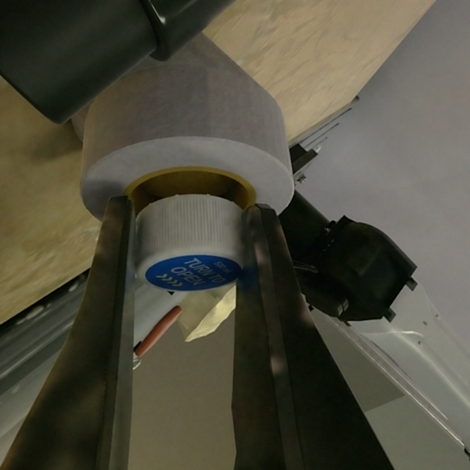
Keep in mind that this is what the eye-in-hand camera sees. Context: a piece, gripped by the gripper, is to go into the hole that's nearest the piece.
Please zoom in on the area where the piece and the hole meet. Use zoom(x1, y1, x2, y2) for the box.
zoom(80, 80, 330, 330)
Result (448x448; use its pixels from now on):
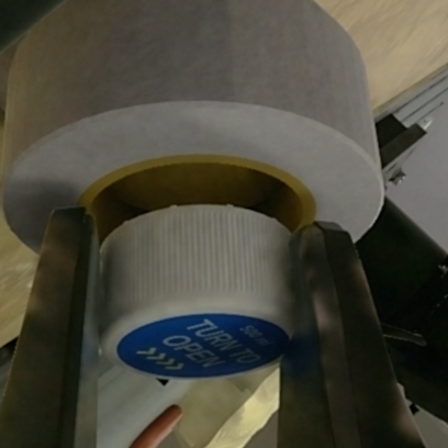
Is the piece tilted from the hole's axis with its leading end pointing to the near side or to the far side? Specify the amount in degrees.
far side, 4°
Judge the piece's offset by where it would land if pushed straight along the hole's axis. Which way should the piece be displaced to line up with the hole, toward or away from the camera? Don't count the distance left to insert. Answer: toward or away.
toward
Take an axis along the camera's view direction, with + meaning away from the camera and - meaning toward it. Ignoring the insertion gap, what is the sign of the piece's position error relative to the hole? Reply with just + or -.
+
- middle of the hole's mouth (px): (197, 219)
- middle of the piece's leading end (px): (199, 256)
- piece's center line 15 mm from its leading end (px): (204, 347)
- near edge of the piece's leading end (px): (197, 202)
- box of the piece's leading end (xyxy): [99, 202, 297, 298]
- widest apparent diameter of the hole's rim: 215 px
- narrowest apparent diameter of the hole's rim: 101 px
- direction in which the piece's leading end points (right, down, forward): [-0.09, -0.89, 0.45]
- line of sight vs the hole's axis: 62°
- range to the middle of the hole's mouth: 10.9 cm
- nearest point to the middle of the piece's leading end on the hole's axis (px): (198, 237)
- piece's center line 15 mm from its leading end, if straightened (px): (203, 349)
